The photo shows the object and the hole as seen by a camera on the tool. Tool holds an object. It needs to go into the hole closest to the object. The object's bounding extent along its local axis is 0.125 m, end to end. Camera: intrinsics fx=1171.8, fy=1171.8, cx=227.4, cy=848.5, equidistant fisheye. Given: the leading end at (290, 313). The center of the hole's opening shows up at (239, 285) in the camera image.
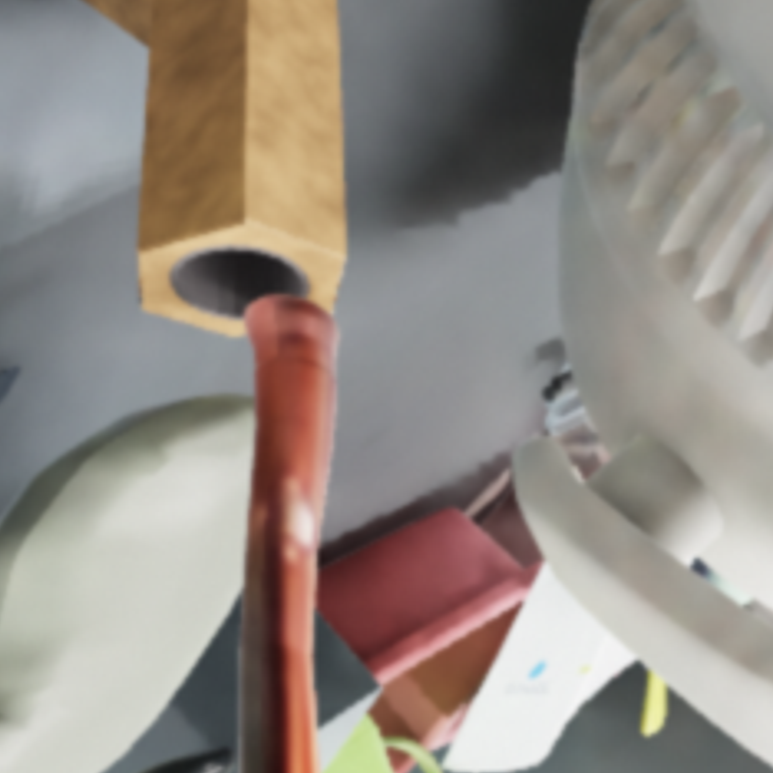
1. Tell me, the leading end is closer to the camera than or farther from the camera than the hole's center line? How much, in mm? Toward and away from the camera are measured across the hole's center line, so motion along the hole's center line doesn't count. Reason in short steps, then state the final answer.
Leading end at (290, 313), hole at (239, 285)
Gap along the axis ≈ 2.6 mm
Pushed straight in, it lands at (290, 293)
Its miss has a component of 8.3 px farther from the camera
Scale that way ≈ 4.59 px/mm
Offset = 8.3 / 4.59 = 1.8 mm
So: 1.8 mm farther
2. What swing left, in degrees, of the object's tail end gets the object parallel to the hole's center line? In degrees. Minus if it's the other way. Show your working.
Leading end at (290, 313)
30 mm back along its center line: (288, 574)
If it were straight, that would be at (290, 574)
The difference has a component of 1.3 px left
At about 9.98 px/mm, that's 1.3 / 9.98 = 0.1 mm
Its tail end leans asin(0.1 / 30) = 0° that way
So: 0
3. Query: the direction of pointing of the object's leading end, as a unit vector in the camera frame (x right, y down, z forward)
[0.02, -1.00, 0.06]
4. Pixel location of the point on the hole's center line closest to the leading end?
(238, 305)
